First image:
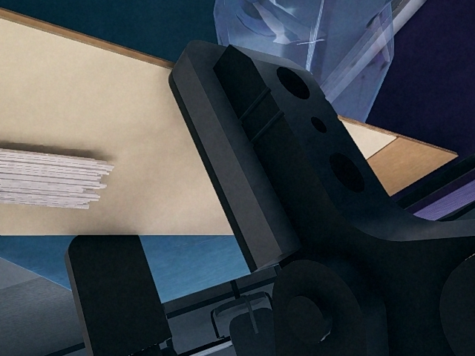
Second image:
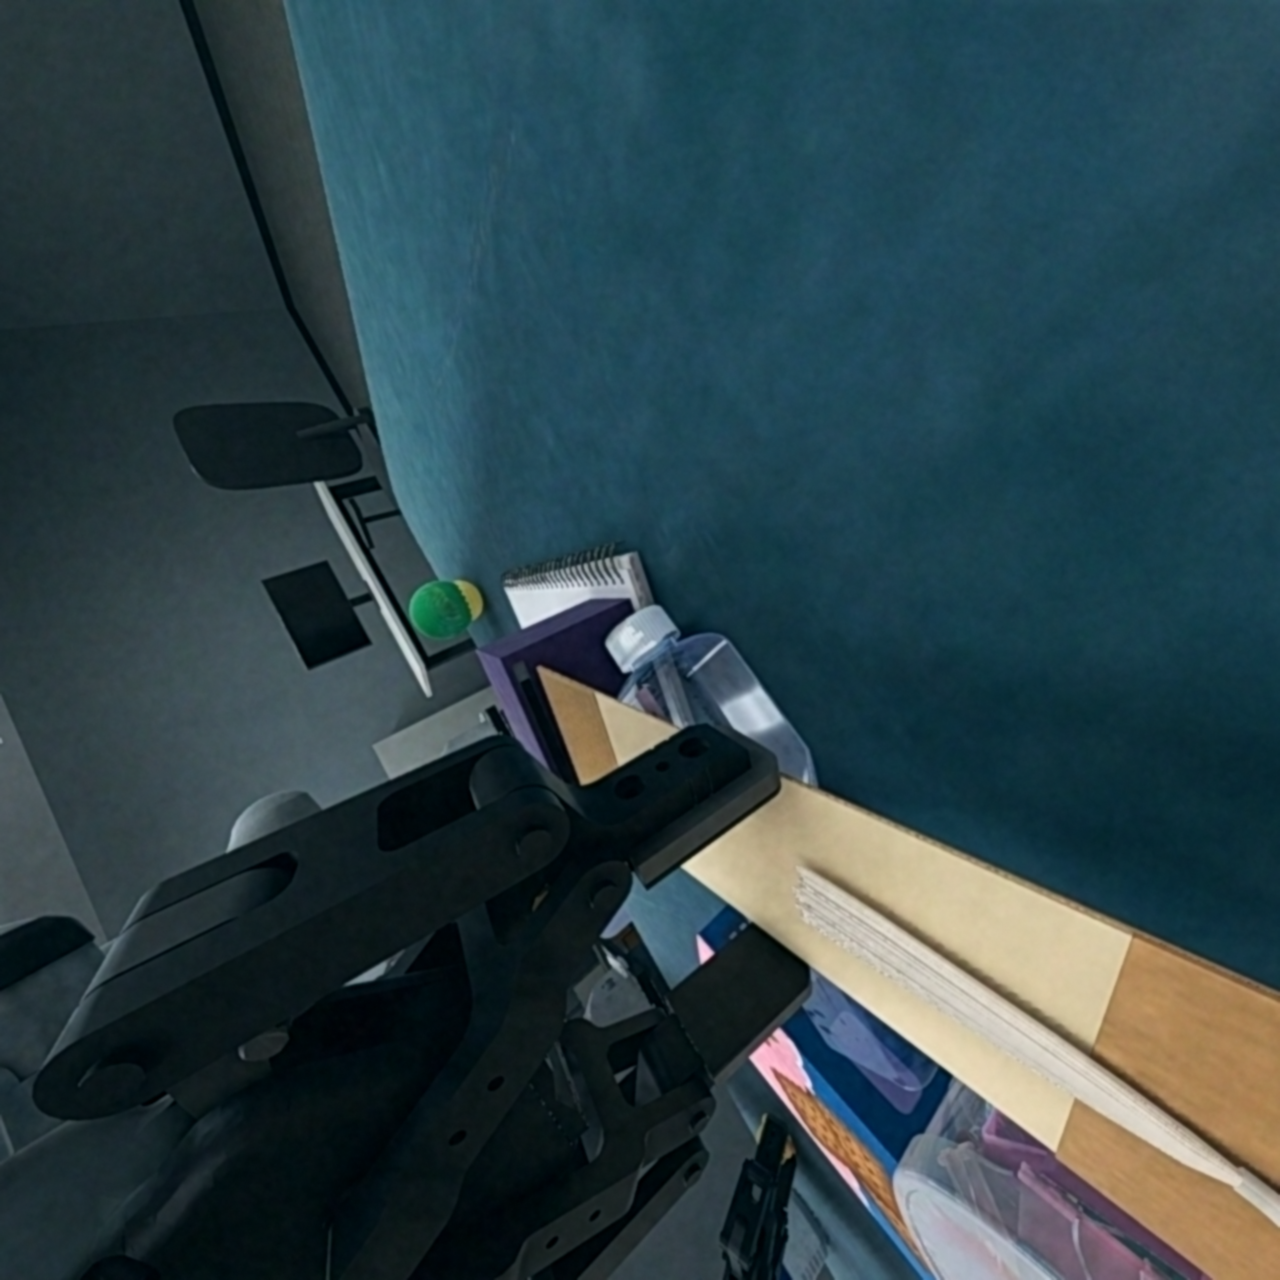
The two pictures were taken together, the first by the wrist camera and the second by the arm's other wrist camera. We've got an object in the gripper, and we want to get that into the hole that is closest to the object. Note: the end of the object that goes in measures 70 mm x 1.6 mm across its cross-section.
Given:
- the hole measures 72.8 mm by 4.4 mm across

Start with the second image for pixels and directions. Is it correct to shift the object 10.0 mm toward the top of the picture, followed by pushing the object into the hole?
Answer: Not yet. That move goes the wrong way. Tilt the object's back end 8° left and 7° toward the top of the picture, pivoting on its leading end. Move the object 10.0 mm toward the bottom of the picture. Then guide it straight in.
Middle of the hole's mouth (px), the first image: (417, 195)
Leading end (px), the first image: (381, 200)
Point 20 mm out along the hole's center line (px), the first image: (387, 199)
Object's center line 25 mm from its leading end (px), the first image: (346, 195)
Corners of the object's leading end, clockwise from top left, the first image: (323, 232), (457, 152), (459, 156), (324, 235)
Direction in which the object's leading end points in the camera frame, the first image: [0.79, 0.10, 0.61]
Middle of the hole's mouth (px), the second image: (554, 749)
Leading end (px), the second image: (563, 733)
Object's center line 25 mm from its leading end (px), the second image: (595, 754)
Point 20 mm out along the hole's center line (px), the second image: (572, 762)
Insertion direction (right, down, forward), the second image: [-0.53, -0.07, 0.84]
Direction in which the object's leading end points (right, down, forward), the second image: [-0.64, -0.18, 0.75]
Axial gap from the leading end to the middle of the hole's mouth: 10.3 mm
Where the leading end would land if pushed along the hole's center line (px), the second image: (554, 728)
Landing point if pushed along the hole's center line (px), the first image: (396, 198)
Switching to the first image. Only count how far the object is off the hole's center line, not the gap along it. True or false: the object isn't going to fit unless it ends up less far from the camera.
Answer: True
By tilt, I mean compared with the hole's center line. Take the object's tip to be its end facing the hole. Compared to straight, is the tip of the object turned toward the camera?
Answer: No
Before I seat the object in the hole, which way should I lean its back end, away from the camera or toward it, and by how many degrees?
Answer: Away from the camera, by 7 degrees.
